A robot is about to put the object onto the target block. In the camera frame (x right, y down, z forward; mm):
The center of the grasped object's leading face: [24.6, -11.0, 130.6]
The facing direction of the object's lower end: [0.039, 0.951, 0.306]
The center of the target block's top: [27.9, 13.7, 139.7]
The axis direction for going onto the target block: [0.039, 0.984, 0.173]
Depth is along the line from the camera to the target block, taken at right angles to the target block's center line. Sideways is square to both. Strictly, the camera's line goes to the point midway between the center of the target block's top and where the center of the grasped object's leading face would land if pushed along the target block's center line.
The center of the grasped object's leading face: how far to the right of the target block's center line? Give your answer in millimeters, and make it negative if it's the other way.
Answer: -1.4
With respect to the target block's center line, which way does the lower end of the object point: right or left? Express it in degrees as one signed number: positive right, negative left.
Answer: -1
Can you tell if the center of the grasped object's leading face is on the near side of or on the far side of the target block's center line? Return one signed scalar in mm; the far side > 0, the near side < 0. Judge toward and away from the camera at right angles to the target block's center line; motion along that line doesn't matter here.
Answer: -5.0
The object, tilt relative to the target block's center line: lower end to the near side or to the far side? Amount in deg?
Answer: far side, 8°
